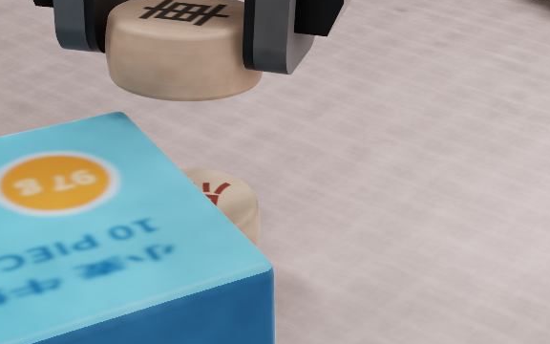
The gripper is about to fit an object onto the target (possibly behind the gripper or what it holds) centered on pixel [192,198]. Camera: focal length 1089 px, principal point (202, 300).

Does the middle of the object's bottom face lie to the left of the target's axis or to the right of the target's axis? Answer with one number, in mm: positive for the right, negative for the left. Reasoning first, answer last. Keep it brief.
Leading end at (185, 77), target at (192, 198)
Gap along the axis ≈ 30.1 mm
Pushed straight on, it lands at (185, 236)
Its miss has a component of 6.9 px to the left
Scale that way ≈ 5.53 px/mm
Offset = 6.9 / 5.53 = 1.2 mm
=> -1.2
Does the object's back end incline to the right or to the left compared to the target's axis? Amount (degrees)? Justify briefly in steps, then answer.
Leading end at (185, 77)
10 mm back along its center line: (186, 15)
If it were straight, that would be at (185, 17)
The difference has a component of 0.4 px to the right
At about 6.47 px/mm, that's 0.4 / 6.47 = 0.1 mm
Its back end leans asin(0.1 / 10) = 1° that way, so its leading end points to the left
=> 1° right
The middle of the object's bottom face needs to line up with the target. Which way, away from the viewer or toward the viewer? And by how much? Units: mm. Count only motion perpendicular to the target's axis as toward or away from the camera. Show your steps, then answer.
Leading end at (185, 77), target at (192, 198)
Gap along the axis ≈ 30.1 mm
Pushed straight on, it lands at (185, 236)
Its miss has a component of 37.8 px toward the viewer
Scale that way ≈ 2.95 px/mm
Offset = 37.8 / 2.95 = 12.8 mm
=> 12.8 mm away
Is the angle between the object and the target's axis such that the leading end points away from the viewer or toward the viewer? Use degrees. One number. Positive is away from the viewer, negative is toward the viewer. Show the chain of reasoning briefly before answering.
If it were straight, the object would be seen about 65° from end-on
It's seen about 72° from end-on
Its back end leans 72 - 65 = 7° away from the viewer, so its leading end points toward the viewer
=> -7
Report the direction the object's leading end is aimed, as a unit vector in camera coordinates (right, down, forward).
[-0.01, 0.87, 0.50]
